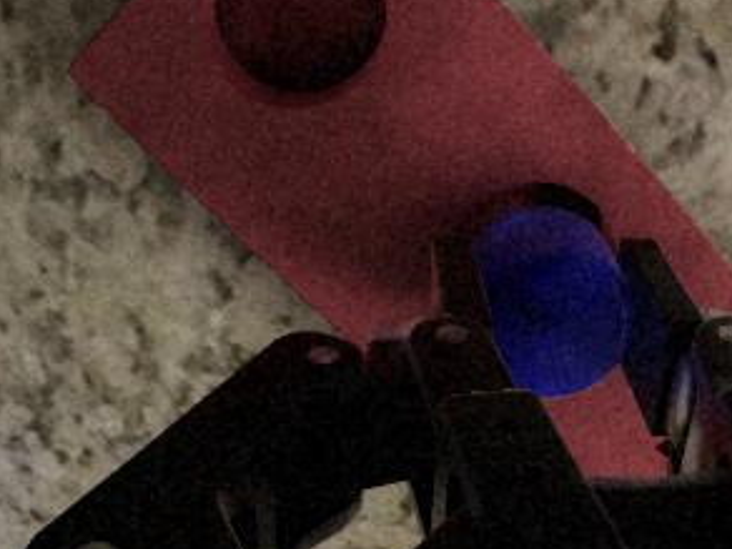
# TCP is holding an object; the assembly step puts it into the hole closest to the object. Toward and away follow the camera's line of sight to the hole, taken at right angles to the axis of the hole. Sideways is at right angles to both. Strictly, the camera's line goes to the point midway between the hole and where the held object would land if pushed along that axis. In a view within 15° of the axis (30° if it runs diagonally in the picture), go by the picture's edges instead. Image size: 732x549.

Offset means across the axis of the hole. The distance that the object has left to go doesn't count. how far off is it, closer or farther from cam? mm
farther, 1.8 mm
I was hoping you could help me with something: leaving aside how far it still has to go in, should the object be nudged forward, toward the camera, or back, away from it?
forward
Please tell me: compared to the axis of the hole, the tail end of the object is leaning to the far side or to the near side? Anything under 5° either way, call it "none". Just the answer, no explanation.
none
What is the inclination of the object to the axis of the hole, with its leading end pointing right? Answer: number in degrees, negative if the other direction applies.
-0.5
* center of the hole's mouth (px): (532, 263)
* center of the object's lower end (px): (537, 277)
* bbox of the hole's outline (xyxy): [446, 181, 616, 339]
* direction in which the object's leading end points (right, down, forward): [-0.01, -0.33, 0.94]
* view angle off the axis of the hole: 25.3°
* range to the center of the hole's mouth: 18.4 cm
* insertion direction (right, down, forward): [0.01, -0.32, 0.95]
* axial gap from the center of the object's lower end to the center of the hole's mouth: 3.0 mm
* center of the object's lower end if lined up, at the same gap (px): (534, 269)
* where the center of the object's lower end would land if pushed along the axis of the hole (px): (535, 271)
